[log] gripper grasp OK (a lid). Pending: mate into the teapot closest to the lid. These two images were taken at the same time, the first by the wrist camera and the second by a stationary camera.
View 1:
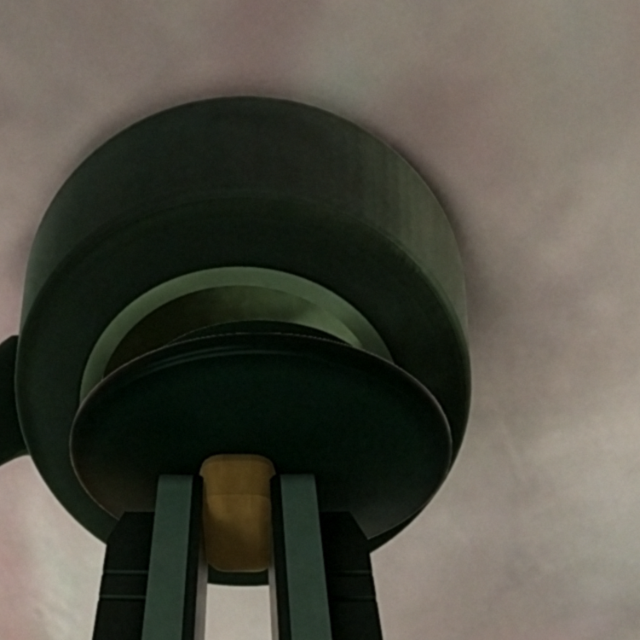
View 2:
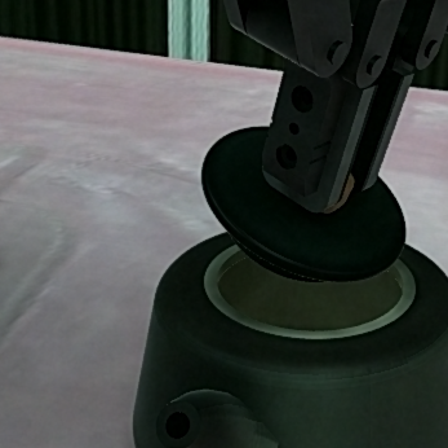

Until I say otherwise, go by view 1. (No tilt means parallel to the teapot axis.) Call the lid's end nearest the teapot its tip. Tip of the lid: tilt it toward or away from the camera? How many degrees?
Away, 24°

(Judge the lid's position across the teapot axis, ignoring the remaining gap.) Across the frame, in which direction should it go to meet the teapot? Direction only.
left

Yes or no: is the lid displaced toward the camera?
Yes

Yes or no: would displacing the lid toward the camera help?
No
